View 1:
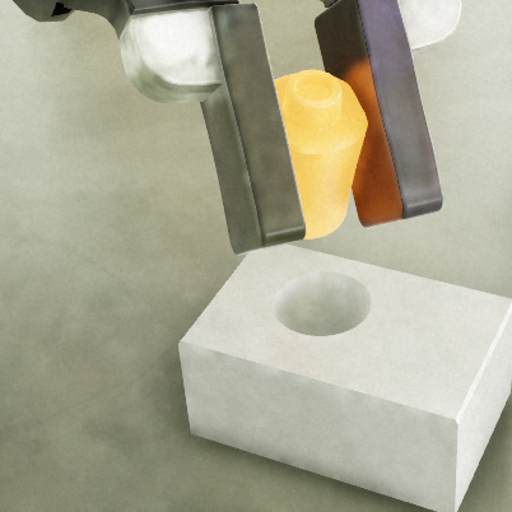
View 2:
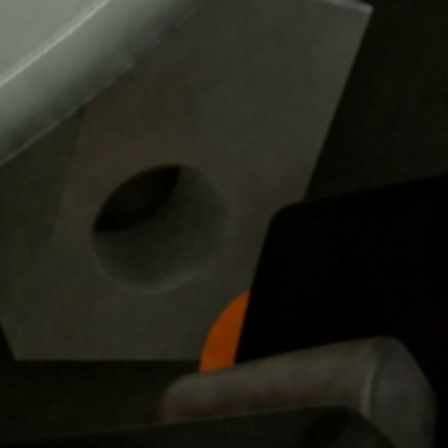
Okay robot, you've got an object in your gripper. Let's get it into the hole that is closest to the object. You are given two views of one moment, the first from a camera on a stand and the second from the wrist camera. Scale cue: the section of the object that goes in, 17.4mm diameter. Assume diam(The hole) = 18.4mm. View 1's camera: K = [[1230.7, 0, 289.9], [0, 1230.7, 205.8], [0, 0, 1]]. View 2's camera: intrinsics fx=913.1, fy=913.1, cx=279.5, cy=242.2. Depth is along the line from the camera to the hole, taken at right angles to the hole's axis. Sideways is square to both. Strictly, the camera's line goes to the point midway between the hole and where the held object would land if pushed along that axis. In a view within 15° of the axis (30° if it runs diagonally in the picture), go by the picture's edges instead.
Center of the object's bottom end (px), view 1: [302, 204]
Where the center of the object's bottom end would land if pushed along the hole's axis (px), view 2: [176, 244]
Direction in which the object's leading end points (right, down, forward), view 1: [-0.06, 0.65, 0.76]
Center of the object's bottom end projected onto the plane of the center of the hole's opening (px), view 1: [308, 309]
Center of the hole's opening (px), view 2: [162, 231]
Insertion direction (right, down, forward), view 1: [0.05, 0.81, 0.58]
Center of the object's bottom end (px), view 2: [258, 350]

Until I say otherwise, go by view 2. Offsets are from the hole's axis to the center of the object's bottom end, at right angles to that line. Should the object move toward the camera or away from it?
toward

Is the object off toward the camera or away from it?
away
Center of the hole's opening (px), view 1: [322, 302]
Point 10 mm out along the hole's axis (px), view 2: [193, 271]

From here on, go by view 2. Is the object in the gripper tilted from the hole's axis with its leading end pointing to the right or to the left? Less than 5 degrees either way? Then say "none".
Left

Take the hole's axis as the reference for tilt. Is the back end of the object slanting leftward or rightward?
It slants rightward.
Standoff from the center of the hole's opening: 24 mm
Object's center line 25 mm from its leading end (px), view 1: [312, 101]

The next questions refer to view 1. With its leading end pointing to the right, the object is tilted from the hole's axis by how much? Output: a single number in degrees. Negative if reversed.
-6.1
